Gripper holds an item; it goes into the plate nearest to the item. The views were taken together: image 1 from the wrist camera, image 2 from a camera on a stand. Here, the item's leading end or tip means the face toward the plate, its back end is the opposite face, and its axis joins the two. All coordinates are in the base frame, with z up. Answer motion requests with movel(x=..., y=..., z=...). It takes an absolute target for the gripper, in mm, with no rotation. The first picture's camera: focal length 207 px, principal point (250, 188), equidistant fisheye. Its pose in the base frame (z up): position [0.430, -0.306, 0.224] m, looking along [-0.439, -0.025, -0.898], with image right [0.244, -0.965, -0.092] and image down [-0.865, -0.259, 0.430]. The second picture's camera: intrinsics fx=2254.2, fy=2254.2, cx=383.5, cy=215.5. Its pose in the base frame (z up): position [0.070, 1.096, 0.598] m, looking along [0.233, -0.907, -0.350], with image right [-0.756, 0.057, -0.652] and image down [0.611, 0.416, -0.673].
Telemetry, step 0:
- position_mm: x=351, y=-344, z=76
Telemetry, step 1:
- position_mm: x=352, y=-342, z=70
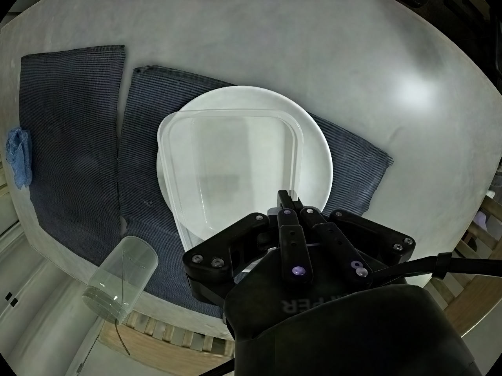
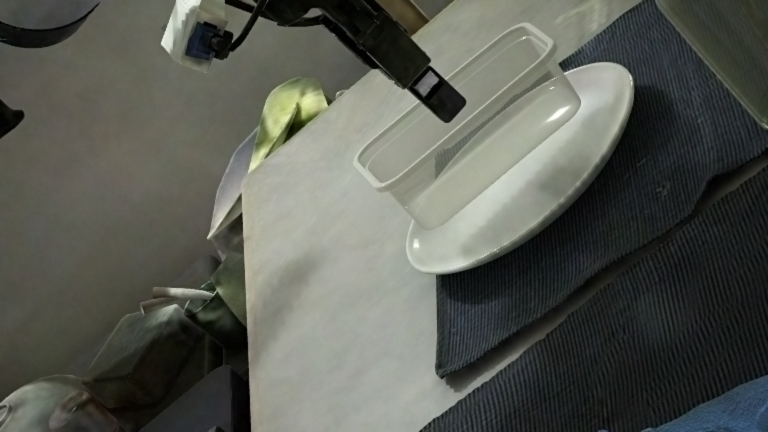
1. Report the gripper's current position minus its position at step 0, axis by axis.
x=1, y=2, z=-6

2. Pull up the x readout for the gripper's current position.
352

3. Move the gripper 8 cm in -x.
movel(x=272, y=-342, z=70)
